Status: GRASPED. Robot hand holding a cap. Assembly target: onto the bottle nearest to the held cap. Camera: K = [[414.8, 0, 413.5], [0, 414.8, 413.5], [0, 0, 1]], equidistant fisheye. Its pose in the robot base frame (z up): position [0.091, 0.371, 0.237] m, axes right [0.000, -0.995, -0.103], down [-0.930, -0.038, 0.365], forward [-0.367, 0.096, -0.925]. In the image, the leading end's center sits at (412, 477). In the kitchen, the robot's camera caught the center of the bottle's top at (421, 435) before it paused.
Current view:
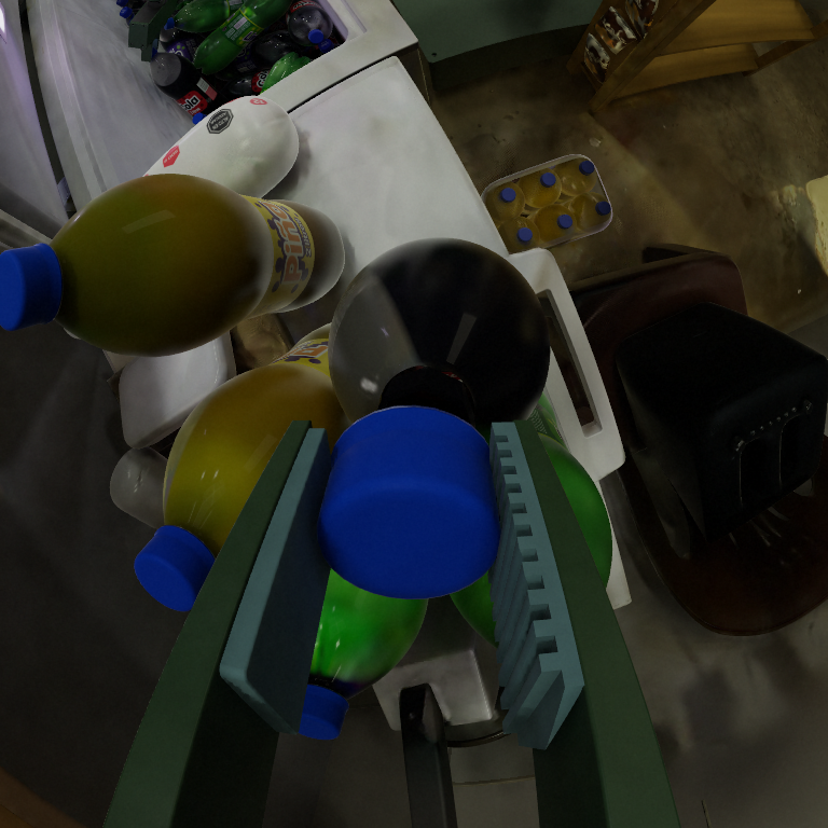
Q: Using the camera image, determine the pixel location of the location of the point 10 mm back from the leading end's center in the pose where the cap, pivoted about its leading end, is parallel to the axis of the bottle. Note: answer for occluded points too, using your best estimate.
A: (405, 507)
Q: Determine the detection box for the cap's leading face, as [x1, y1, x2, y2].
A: [329, 406, 495, 533]
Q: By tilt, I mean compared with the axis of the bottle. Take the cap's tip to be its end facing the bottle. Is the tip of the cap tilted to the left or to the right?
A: The tip is tilted to the left.
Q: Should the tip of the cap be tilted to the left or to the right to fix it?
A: The tip should be tilted to the right.
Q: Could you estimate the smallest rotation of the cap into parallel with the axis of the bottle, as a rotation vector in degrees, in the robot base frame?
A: [-4, 10, 0]
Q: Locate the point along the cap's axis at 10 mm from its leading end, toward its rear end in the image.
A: (410, 515)
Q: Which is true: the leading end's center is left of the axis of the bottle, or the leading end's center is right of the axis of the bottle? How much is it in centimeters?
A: 0.01 cm left
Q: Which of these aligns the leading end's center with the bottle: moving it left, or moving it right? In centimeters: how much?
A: 0.01 cm right
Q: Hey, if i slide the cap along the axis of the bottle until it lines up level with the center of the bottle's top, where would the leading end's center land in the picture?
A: (421, 435)
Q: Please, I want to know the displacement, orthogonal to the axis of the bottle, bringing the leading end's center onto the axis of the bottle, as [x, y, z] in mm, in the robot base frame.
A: [0.0, -0.1, 0.0]
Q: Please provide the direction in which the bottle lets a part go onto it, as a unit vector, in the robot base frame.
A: [0.00, 0.00, -1.00]
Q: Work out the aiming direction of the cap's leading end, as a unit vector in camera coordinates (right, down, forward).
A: [0.03, -0.52, 0.85]
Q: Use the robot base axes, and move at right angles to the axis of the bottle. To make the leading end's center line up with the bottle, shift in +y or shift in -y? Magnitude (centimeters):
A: 0.01 cm -y
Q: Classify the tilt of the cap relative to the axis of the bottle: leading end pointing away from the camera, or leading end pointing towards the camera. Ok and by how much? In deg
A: 9.0 degrees towards
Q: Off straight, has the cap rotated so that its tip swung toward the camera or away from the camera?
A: Toward the camera
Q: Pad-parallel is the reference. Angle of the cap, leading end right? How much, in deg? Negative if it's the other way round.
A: 0.1
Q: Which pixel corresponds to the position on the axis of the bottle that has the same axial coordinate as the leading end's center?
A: (412, 477)
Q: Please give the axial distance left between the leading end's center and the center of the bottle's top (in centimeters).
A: 1.91
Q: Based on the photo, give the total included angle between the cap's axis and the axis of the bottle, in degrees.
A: 10.6
